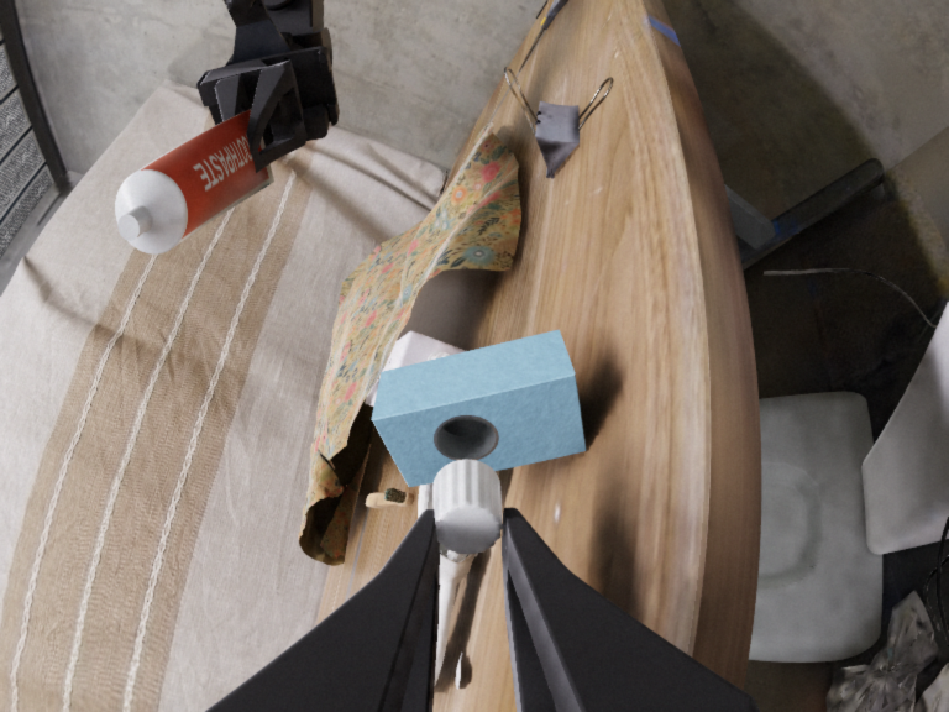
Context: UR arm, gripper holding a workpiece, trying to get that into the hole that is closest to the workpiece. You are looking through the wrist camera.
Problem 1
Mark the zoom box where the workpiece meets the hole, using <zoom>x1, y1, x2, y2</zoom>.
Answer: <zoom>270, 300, 580, 610</zoom>
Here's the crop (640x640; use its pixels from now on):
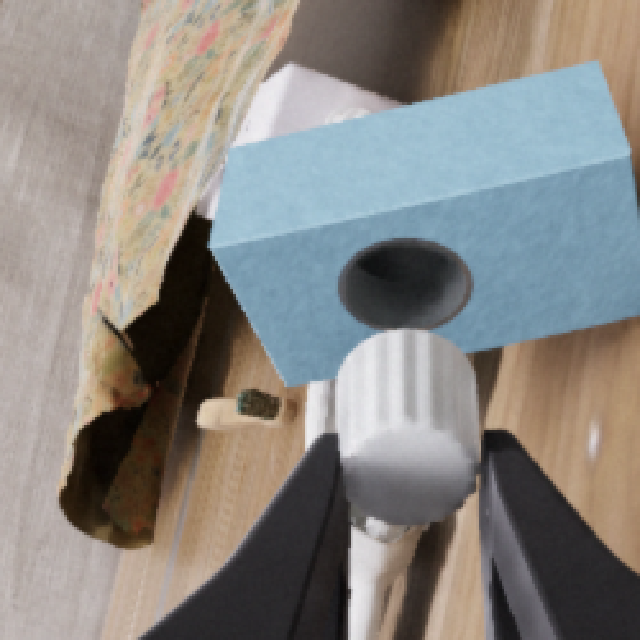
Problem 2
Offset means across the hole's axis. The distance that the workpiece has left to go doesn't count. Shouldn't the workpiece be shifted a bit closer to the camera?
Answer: No
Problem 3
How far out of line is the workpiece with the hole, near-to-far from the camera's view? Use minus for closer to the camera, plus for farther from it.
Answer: -9.7 mm
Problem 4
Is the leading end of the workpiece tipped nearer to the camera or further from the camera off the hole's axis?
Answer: Further
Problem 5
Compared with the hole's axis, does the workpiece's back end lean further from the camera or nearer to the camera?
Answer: Nearer
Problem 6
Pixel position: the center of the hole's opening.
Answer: (405, 288)
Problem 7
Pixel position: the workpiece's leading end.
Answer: (406, 387)
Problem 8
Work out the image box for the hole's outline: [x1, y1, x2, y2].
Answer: [344, 242, 466, 329]
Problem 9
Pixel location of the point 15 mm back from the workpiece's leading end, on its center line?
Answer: (408, 461)
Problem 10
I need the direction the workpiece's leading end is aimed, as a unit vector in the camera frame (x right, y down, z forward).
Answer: [-0.03, -0.29, 0.96]
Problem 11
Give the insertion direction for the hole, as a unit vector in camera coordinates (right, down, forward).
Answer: [-0.04, -0.56, 0.83]
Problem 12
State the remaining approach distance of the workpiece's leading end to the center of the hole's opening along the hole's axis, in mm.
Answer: 27.4 mm
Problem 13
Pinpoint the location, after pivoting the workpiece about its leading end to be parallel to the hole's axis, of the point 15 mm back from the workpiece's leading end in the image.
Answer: (409, 489)
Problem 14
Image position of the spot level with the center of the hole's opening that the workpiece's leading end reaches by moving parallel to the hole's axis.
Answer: (402, 239)
